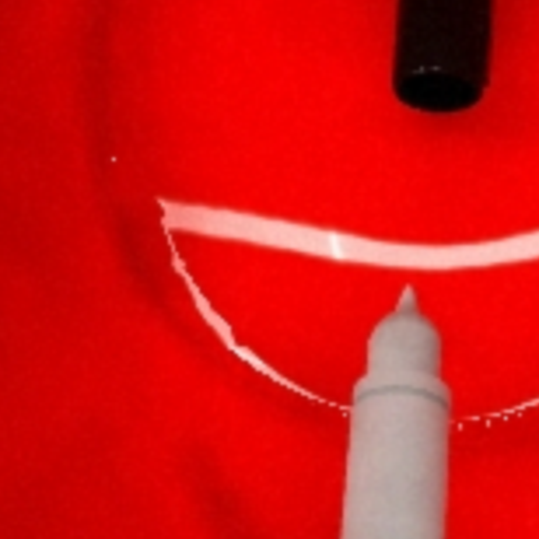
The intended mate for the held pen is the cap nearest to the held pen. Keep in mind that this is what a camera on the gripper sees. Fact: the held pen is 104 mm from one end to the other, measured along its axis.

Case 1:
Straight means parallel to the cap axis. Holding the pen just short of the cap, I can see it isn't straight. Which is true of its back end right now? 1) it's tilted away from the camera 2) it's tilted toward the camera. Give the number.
2

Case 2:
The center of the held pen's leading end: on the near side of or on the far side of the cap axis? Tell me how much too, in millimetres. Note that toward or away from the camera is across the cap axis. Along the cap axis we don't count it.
2.6 mm to the near side

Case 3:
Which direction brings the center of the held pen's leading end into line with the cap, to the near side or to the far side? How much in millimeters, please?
2.6 mm to the far side

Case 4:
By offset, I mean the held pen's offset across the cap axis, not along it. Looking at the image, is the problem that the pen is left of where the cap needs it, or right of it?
It's left of it.

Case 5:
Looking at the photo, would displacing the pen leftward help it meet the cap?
No
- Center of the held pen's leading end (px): x=408, y=287
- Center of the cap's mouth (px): x=437, y=92
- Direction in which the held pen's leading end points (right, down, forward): [0.07, -0.88, 0.47]
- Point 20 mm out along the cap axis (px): x=428, y=236
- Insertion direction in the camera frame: [0.07, -0.95, 0.30]
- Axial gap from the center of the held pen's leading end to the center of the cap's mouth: 28.0 mm
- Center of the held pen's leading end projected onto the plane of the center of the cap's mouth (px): x=422, y=81
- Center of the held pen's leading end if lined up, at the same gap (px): x=424, y=296
